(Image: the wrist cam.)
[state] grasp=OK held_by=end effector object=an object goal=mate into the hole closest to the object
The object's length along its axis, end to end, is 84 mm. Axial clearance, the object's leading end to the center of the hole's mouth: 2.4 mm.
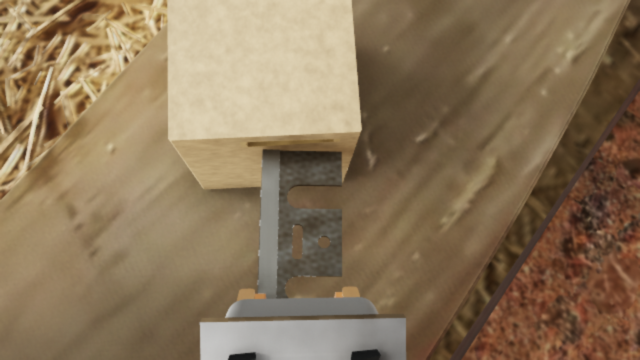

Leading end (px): (301, 151)
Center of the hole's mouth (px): (290, 142)
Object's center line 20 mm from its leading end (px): (300, 214)
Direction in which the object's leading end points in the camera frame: [0.01, -0.96, 0.27]
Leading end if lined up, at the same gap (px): (290, 150)
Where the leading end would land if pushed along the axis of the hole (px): (301, 143)
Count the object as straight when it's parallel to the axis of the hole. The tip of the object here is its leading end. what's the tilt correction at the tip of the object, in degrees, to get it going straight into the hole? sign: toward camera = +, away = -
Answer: +3°
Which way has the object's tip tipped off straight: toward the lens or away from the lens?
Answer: Away from the lens, by 3°.
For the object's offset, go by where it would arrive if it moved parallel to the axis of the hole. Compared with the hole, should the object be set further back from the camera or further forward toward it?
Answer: Further forward
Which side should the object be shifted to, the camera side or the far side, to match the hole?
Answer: The camera side, 2.1 mm.
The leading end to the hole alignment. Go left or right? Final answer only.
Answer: Left
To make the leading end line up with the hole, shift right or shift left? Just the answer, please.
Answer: Left
